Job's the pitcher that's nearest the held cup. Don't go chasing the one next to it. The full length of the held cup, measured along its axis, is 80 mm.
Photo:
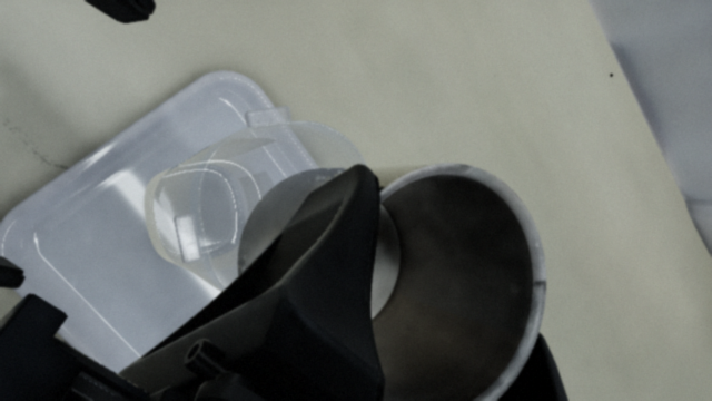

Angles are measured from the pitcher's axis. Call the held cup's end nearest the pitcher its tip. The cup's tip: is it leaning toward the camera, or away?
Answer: away

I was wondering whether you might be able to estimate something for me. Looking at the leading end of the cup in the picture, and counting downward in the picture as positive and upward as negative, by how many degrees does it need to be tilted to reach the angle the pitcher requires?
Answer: +3.2°

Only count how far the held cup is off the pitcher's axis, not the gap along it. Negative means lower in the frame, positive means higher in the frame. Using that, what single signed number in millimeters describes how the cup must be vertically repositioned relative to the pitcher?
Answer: +15.8 mm

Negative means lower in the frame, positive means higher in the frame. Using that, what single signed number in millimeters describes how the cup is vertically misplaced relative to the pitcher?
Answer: -15.8 mm

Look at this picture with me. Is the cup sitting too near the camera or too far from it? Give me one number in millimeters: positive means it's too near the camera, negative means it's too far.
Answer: -8.9 mm

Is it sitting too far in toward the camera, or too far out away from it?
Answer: Too far out away from it
